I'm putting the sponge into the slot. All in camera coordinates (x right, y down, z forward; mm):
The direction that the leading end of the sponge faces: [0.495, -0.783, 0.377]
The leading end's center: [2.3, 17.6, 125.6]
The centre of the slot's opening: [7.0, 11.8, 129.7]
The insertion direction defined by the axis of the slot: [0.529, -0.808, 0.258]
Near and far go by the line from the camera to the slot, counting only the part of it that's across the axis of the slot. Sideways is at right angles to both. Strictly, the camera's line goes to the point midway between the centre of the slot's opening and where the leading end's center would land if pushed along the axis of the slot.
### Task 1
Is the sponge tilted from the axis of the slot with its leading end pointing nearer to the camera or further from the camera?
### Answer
further

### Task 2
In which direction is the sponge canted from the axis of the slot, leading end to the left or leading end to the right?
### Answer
left

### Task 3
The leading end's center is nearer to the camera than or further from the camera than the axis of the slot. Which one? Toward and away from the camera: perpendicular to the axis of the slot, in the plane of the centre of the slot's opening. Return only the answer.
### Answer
nearer

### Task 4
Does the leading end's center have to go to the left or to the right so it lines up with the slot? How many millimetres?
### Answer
right, 0.6 mm
